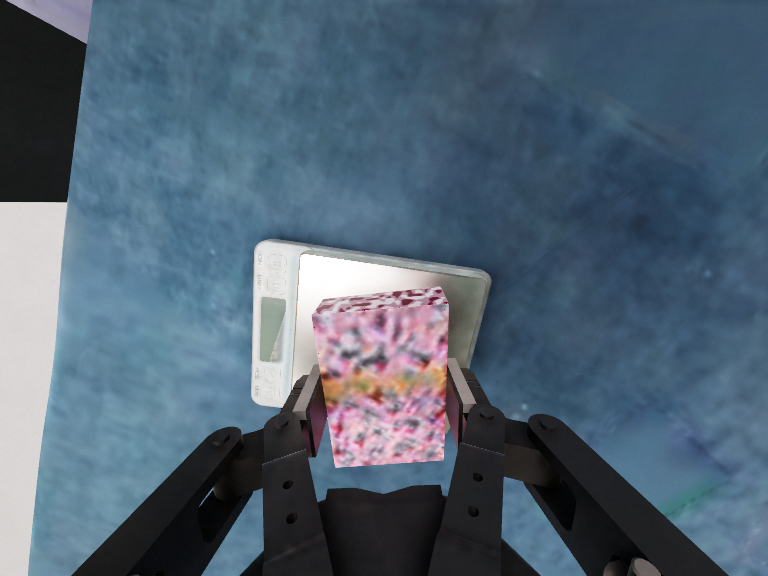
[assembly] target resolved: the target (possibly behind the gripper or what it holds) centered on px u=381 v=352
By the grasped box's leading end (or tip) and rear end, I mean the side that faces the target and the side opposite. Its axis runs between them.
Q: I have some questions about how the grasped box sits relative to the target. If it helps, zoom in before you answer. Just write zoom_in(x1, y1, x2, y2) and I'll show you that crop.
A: zoom_in(140, 160, 550, 570)
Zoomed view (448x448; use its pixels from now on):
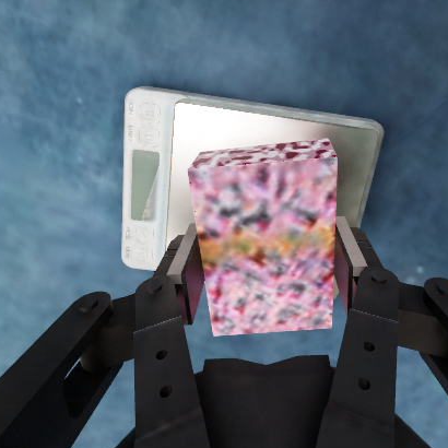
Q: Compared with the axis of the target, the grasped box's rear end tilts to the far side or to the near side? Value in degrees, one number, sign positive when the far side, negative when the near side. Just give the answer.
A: 6
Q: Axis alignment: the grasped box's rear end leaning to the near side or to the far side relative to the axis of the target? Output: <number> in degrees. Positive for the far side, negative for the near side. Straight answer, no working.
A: 6
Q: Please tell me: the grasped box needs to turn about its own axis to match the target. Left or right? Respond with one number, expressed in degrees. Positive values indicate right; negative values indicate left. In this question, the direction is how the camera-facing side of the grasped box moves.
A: 12
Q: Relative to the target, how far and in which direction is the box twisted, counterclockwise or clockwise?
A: It's twisted 12° counterclockwise.
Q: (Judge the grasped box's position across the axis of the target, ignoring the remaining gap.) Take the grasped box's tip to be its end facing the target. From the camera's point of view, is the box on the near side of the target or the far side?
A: The far side.
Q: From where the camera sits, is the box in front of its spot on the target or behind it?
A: behind
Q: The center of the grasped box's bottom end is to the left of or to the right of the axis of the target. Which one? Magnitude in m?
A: right, 0.002 m
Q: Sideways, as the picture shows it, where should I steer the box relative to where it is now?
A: Further left
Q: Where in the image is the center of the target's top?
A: (263, 210)
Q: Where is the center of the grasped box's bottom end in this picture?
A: (268, 231)
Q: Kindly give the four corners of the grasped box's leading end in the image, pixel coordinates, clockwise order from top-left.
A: (195, 145), (328, 138), (325, 298), (220, 304)
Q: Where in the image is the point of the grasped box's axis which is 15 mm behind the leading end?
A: (268, 253)
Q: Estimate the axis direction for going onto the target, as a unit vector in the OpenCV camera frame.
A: [0.01, -0.28, 0.96]
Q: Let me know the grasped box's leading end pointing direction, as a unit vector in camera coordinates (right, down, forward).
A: [-0.01, -0.38, 0.92]
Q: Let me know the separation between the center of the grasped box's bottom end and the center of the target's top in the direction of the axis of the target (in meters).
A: 0.013 m
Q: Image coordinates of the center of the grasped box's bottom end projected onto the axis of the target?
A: (262, 223)
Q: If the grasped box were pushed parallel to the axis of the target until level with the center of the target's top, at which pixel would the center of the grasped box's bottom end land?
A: (268, 217)
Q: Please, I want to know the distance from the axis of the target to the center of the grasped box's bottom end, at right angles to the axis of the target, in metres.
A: 0.005 m
